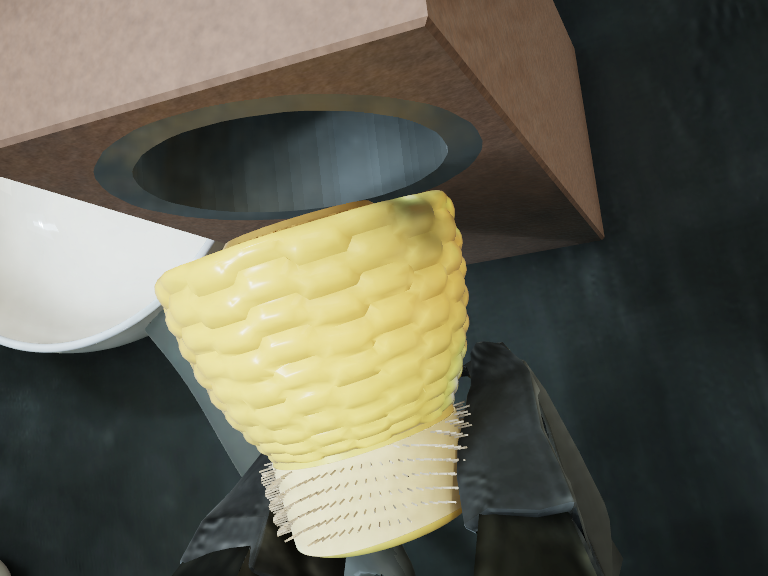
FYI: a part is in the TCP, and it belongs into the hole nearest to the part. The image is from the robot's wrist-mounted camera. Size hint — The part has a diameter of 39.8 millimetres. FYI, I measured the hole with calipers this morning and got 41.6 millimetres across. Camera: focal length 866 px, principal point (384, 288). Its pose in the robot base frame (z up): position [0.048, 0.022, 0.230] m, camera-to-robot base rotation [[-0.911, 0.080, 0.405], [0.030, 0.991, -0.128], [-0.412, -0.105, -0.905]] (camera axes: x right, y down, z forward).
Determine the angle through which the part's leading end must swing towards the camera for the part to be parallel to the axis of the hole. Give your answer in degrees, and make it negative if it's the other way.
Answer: -10
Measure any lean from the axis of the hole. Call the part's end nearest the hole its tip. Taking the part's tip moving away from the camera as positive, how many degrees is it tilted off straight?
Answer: -10°
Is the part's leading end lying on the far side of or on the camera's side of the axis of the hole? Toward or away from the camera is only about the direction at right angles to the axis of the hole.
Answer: camera's side
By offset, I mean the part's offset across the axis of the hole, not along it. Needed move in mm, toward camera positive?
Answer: -2.5 mm
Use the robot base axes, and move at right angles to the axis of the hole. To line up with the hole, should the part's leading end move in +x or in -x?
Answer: +x
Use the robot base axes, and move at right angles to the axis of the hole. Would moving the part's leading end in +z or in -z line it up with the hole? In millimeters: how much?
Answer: 2.3 mm -z
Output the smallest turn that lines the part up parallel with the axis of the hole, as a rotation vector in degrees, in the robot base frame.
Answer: [14, 1, -5]
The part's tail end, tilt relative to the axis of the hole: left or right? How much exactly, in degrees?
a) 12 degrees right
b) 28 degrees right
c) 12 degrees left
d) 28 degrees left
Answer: a
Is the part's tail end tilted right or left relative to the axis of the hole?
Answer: right
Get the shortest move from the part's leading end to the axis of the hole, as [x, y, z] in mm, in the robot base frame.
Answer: [1.1, 0.1, -2.3]
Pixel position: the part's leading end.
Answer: (297, 222)
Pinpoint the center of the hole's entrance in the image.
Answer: (293, 169)
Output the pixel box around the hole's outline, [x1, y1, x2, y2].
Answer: [132, 110, 447, 212]
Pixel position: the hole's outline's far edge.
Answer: (297, 210)
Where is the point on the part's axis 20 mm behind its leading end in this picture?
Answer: (343, 369)
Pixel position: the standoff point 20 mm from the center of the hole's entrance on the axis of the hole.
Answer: (308, 316)
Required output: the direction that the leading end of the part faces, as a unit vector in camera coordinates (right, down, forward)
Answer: [-0.30, -0.95, -0.03]
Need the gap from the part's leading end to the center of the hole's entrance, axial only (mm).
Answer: 7.9
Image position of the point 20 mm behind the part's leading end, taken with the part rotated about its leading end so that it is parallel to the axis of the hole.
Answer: (313, 376)
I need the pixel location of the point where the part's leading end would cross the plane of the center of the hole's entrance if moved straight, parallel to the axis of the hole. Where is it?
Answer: (291, 164)
